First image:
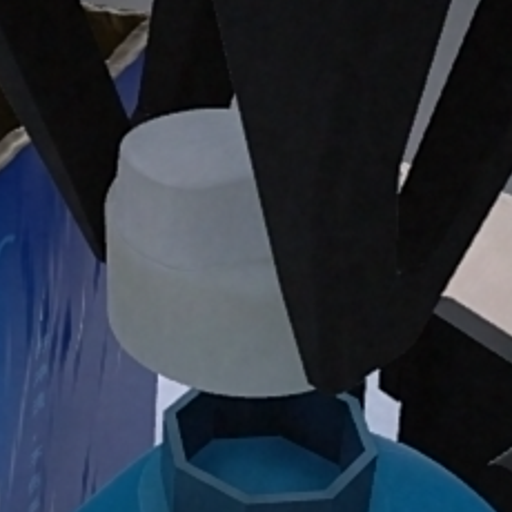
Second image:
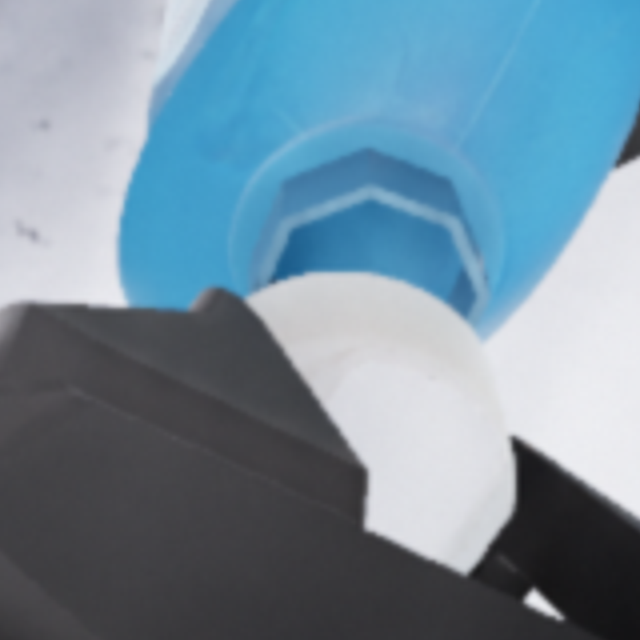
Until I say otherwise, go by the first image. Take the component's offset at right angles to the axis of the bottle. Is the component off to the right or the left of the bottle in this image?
The left
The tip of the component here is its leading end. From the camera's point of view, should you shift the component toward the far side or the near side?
The far side
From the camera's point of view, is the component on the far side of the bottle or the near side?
The near side
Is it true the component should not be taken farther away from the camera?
No
